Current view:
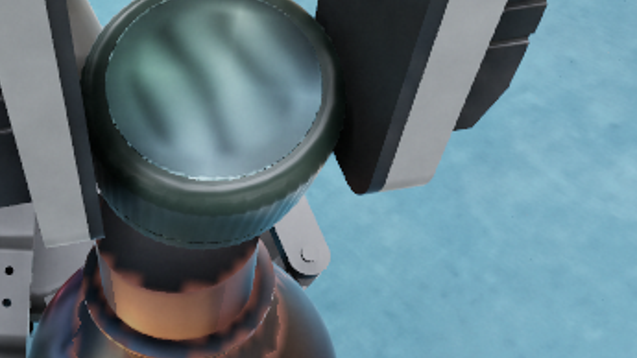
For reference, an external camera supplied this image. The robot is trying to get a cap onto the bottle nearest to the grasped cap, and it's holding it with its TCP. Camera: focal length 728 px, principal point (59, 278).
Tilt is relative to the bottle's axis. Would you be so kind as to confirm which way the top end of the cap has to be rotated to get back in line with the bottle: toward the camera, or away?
Away
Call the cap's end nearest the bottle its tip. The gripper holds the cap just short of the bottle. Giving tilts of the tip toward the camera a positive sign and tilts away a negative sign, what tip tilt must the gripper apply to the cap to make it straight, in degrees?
+18°
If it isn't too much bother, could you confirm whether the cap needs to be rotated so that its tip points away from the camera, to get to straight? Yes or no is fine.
No
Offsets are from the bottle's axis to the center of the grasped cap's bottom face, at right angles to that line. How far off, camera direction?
2.3 mm too close to the camera.
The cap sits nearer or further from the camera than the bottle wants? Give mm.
Nearer, 2.3 mm.
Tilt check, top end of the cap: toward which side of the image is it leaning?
Right
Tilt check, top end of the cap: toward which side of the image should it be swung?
Left
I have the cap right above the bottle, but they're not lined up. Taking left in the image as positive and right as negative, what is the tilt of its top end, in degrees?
-4°
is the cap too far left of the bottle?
no
